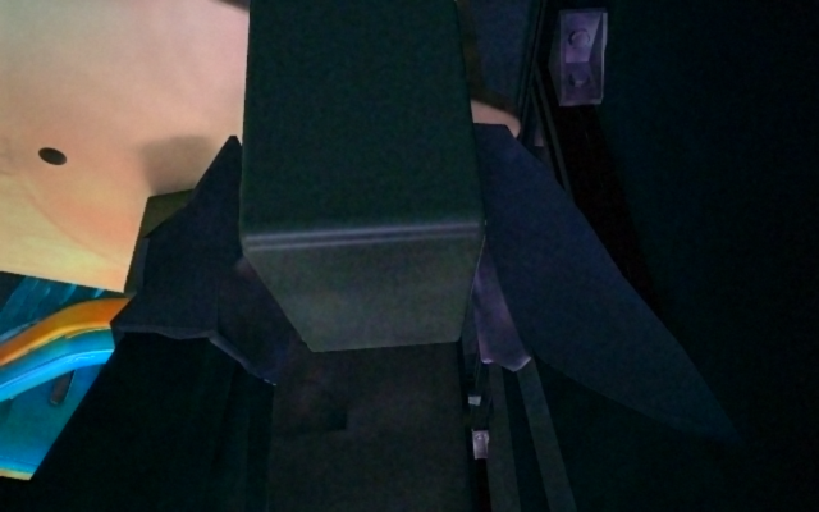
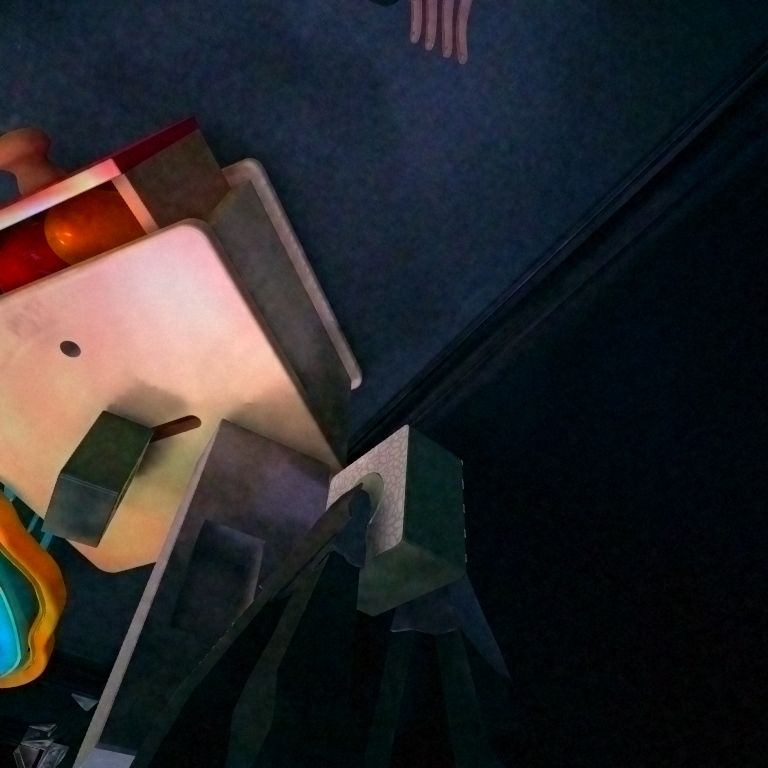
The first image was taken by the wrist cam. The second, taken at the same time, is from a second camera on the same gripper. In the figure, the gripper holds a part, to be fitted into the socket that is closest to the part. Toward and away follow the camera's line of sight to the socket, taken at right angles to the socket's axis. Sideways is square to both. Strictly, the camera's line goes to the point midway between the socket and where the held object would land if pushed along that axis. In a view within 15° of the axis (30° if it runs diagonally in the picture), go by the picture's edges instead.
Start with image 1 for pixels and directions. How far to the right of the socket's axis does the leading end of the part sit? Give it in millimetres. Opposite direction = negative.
23

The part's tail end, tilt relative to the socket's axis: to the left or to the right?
right

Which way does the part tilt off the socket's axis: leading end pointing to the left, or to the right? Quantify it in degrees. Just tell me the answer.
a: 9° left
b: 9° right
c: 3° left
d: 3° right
c

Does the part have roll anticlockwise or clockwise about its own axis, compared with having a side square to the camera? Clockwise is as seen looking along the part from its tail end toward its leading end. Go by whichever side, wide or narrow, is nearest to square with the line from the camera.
clockwise

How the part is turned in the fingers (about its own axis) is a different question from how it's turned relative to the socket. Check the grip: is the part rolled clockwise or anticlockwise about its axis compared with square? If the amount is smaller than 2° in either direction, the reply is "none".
none

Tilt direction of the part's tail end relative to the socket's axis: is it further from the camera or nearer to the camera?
nearer

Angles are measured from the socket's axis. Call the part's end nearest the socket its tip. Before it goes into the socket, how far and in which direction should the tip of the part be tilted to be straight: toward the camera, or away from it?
12° toward the camera

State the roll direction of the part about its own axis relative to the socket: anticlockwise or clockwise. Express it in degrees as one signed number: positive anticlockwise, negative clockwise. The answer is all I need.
0
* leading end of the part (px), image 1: (379, 233)
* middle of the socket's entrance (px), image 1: (296, 344)
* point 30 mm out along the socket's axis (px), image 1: (239, 273)
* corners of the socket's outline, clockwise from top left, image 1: (254, 275), (349, 262), (347, 429), (235, 440)
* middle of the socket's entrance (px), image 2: (222, 578)
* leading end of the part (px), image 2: (350, 544)
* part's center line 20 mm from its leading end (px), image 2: (393, 518)
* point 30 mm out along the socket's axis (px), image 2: (261, 525)
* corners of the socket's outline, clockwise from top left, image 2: (204, 518), (265, 541), (242, 648), (166, 626)
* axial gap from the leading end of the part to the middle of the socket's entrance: 37 mm
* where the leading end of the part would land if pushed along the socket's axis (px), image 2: (295, 604)
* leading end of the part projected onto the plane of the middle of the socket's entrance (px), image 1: (416, 332)

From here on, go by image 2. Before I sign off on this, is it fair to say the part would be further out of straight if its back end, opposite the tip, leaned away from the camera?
No

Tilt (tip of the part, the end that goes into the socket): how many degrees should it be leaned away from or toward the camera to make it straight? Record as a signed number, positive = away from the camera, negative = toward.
-5°
